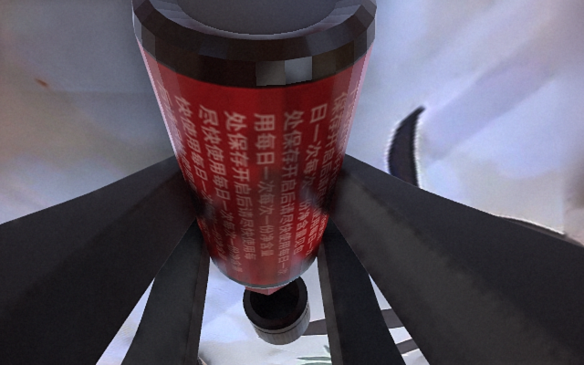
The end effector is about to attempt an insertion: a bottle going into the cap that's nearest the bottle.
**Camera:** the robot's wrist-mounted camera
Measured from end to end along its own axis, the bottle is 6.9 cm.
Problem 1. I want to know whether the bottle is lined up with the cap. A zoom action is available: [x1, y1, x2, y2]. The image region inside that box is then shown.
[120, 105, 380, 365]
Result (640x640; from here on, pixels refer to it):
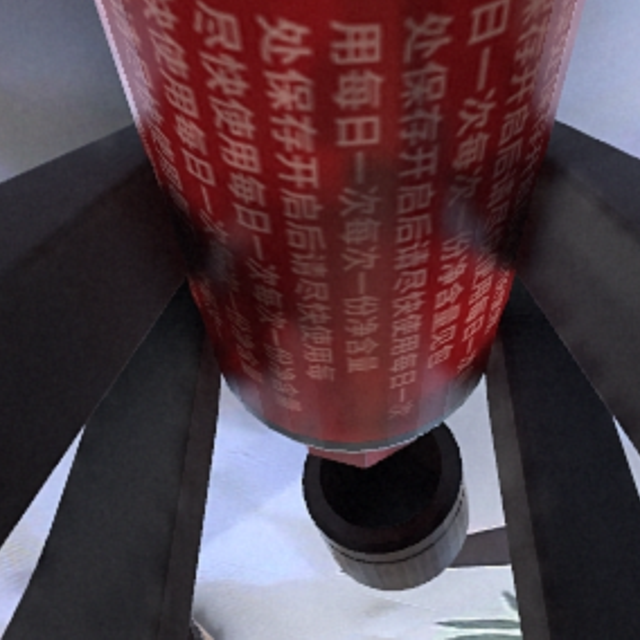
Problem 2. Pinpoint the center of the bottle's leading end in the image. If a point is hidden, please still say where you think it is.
(357, 396)
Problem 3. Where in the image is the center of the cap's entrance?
(380, 466)
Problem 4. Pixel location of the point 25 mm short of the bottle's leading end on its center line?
(354, 271)
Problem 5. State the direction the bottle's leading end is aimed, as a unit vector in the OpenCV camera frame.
[-0.05, 0.60, 0.80]
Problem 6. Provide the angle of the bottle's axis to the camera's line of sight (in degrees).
23.4
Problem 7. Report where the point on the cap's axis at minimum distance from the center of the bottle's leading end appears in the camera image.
(355, 393)
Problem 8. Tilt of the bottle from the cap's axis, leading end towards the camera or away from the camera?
Away
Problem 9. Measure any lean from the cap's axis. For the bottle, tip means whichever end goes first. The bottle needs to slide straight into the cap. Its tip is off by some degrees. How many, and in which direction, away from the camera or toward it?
7.9 degrees, away from the camera.
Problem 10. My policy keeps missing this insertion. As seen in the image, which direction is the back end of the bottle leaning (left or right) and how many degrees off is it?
Right, 6.8 degrees
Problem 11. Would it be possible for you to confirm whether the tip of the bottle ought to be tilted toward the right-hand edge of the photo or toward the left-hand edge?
It ought to be tilted toward the right-hand edge.
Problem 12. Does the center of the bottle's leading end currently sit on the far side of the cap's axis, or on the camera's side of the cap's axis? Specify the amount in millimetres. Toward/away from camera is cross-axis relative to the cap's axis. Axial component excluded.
0.4 mm to the camera's side
